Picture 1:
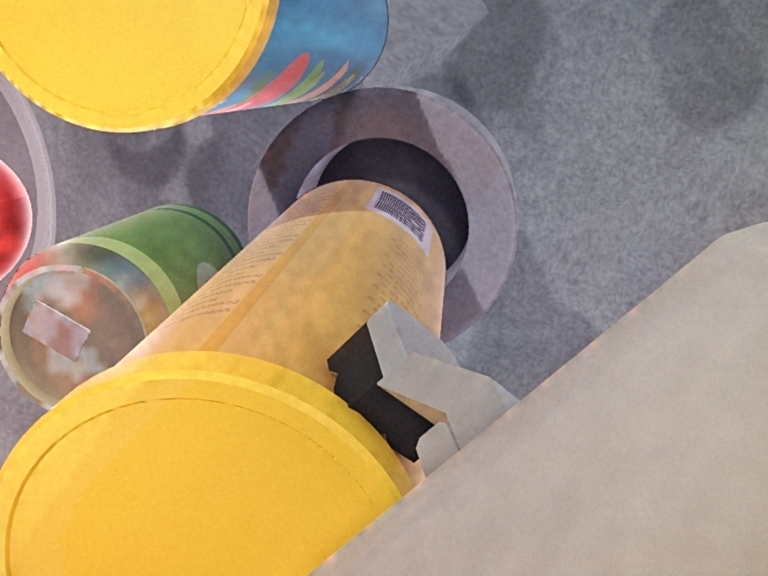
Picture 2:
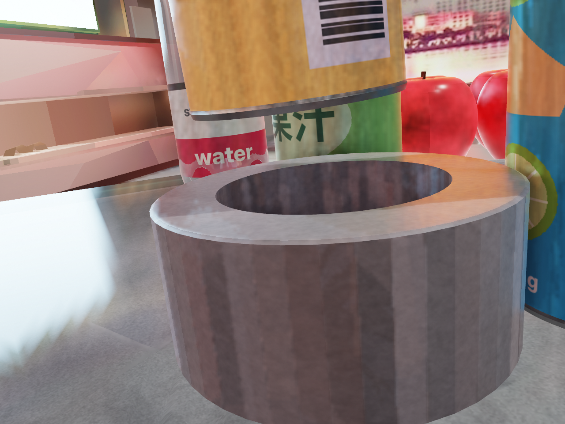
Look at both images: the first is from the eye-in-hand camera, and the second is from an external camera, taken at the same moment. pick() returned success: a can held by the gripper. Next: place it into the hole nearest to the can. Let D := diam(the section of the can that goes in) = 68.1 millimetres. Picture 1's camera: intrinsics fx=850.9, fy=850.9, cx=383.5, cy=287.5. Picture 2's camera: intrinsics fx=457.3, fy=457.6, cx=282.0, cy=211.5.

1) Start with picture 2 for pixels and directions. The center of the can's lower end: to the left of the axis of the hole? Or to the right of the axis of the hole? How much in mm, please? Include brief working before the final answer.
Leading end at (297, 102), hole at (330, 181)
Gap along the axis ≈ 24.7 mm
Pushed straight in, it lands at (304, 178)
Its miss has a component of 25.7 px left
Scale that way ≈ 3.1 px/mm
Offset = 25.7 / 3.1 = 8.3 mm
Final answer: Left, 8.3 mm
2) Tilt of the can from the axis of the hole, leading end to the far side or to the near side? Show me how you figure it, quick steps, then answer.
If it were straight, the can would be seen about 88° from end-on
It's seen about 86° from end-on
Its back end leans 88 - 86 = 2° to the near side, so its leading end points to the far side
Final answer: Far side
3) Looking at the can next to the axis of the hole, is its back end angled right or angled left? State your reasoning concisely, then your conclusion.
Leading end at (297, 102)
20 mm back along its center line: (288, 36)
If it were straight, that would be at (291, 35)
The difference has a component of 2.9 px left
At about 3.25 px/mm, that's 2.9 / 3.25 = 0.9 mm
Its back end leans asin(0.9 / 20) = 3° that way, so its leading end points right
Final answer: Left
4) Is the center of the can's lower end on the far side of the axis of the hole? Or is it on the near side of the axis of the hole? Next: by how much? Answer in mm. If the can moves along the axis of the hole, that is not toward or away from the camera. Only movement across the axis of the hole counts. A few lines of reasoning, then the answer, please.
Picture 2: leading end at (297, 102), hole at (330, 181)
Picture 1: leading end at (356, 267), hole at (379, 227)
Let g be the gap along the axis, d the offset away from picture 2's camera, and s the offset to the right in picture 2
s ≈ -8.3 mm
In picture 2 it looks 26.0 mm out along the axis: 0.98 g + 0.21 d + 0.01 s = 26.0
In picture 1 it looks 17.2 mm out along the axis: 0.22 g + 0.85 d - 0.48 s = 17.2
Solving: g = 24.7 mm, d = 9.2 mm
Final answer: Far side, 9.2 mm
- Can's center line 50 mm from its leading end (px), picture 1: (337, 305)
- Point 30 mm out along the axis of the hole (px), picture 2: (323, 82)
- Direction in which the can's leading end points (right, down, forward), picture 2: [0.14, 0.95, 0.29]
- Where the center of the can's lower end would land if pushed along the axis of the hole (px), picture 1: (366, 254)
